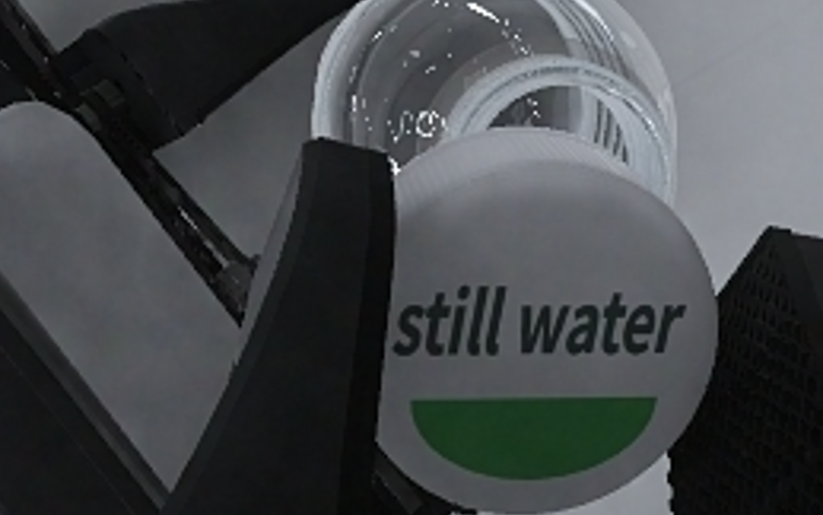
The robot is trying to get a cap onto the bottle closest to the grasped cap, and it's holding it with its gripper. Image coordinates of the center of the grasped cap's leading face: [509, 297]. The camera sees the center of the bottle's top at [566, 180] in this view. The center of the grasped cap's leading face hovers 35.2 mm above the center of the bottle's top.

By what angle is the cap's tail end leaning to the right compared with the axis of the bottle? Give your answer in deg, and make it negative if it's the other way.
5
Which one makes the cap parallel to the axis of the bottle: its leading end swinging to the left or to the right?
right
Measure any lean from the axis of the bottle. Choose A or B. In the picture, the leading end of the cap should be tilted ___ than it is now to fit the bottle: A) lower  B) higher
A
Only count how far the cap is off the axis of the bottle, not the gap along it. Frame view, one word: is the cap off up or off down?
down
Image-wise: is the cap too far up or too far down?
Too far down
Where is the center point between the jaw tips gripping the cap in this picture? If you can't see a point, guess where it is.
[540, 271]
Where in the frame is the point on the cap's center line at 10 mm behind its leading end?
[534, 338]
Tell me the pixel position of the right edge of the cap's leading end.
[680, 290]
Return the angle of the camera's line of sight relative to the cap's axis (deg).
23°
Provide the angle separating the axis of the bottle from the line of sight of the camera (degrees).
11°
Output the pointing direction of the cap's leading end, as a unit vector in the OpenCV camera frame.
[-0.15, -0.25, 0.96]
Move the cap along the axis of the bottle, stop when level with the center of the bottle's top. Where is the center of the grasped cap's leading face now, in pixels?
[472, 238]
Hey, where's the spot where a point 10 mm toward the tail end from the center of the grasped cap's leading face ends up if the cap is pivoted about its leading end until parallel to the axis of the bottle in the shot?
[524, 321]
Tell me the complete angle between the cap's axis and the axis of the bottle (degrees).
10°
